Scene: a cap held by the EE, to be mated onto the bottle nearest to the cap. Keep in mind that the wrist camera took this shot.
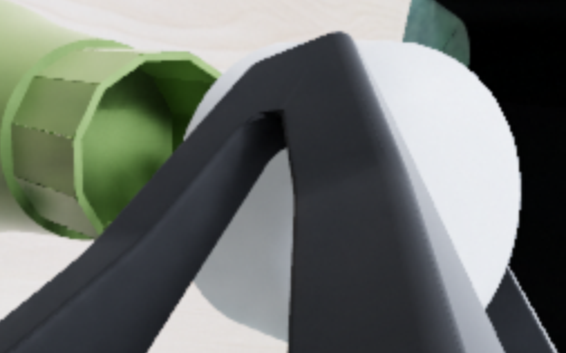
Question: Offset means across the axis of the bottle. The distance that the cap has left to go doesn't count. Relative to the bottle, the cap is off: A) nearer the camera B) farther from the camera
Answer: B
